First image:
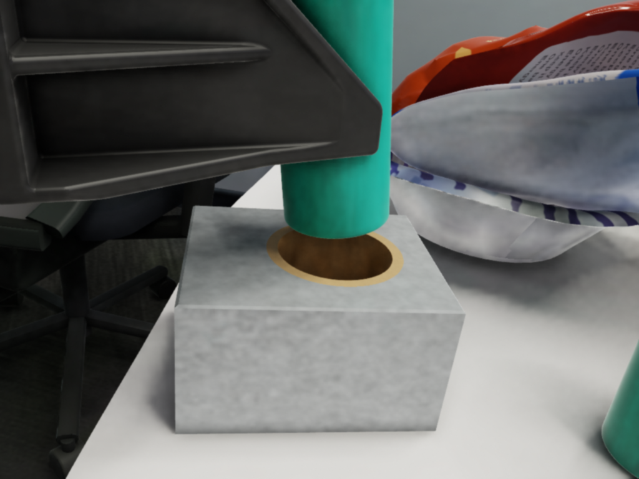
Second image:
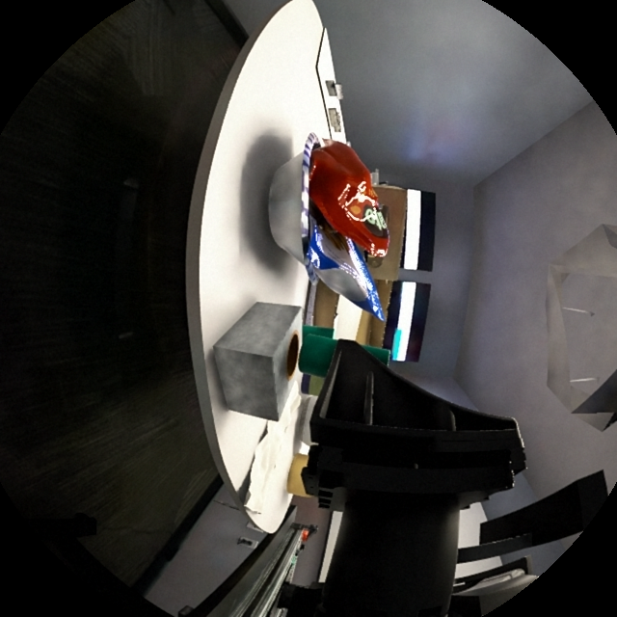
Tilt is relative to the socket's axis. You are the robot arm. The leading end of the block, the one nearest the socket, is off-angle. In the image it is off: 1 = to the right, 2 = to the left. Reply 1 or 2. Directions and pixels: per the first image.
1

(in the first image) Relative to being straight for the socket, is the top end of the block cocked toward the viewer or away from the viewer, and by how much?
Toward the viewer, 2°

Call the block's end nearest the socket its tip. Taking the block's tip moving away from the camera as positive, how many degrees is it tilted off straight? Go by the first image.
2°

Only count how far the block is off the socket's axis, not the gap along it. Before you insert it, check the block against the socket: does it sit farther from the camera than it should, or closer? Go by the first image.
Farther

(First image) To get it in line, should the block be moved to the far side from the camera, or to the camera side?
To the camera side, 3.5 mm.

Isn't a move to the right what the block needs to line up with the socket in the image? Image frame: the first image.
Yes
